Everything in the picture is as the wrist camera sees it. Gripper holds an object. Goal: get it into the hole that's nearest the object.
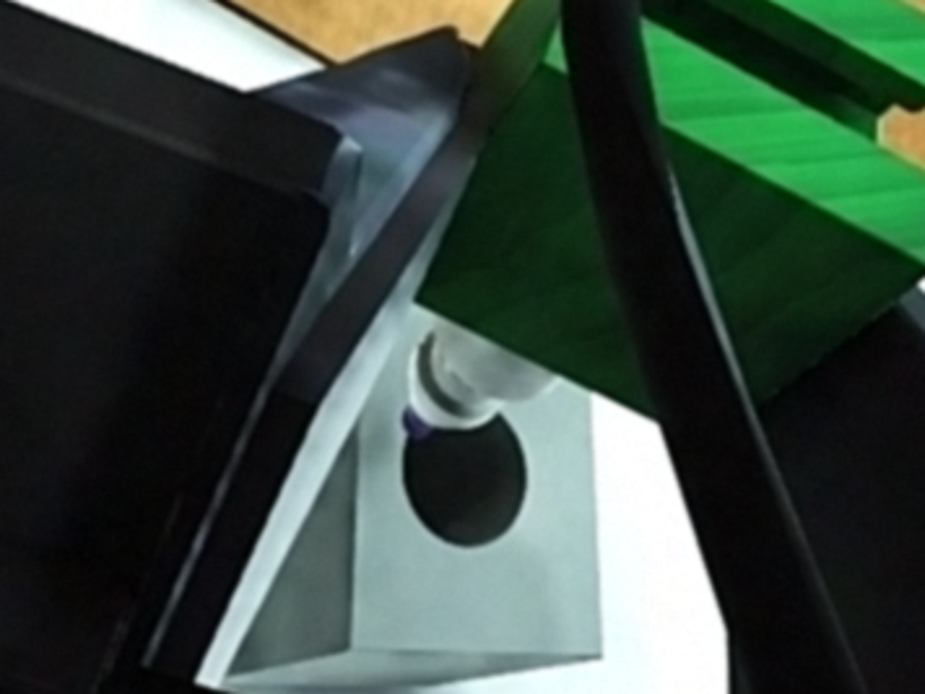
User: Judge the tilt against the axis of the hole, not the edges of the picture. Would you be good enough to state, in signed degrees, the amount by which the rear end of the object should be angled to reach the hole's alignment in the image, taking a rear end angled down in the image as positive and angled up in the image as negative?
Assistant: +12°
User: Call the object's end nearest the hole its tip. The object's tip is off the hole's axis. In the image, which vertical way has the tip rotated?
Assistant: Down
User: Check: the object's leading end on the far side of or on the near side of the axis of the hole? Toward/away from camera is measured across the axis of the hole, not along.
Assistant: Near side
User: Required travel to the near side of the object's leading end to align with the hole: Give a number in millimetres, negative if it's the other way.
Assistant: -6
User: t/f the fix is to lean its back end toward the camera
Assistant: false
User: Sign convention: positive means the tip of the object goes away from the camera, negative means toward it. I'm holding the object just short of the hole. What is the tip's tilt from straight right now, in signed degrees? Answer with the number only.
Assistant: 4
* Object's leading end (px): (412, 426)
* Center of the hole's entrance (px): (466, 470)
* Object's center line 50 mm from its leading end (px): (633, 188)
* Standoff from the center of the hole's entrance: 3 mm
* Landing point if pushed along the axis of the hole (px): (398, 432)
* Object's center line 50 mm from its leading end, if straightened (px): (717, 295)
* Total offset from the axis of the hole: 9 mm
